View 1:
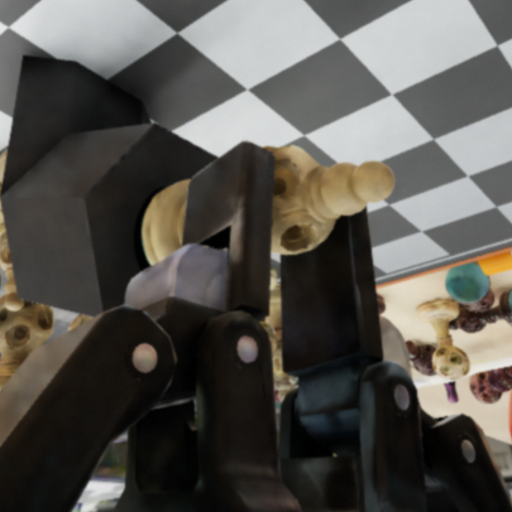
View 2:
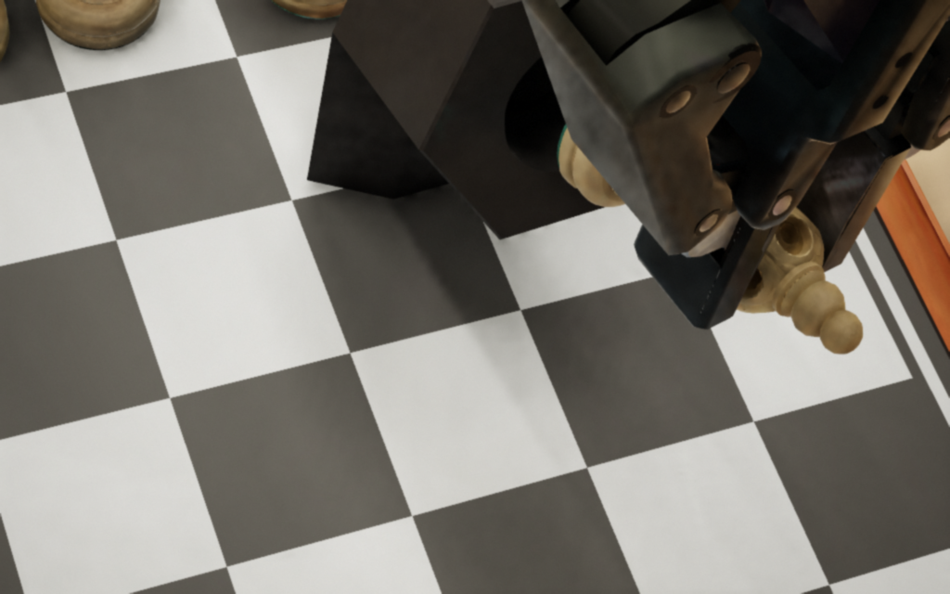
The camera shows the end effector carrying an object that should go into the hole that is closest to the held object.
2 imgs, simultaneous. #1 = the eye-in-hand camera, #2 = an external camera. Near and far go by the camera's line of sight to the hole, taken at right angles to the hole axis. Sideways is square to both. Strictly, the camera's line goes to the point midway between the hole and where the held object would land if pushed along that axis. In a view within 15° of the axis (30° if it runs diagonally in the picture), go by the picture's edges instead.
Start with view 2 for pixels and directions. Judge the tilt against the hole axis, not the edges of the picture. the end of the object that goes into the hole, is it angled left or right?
left

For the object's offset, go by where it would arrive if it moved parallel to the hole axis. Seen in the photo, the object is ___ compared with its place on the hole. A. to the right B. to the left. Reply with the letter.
A

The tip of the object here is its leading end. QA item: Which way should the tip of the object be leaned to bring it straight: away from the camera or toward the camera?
The tip should be leaned 15° away from the camera.

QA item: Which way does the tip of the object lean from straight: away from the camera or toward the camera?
The tip leans 15° toward the camera.
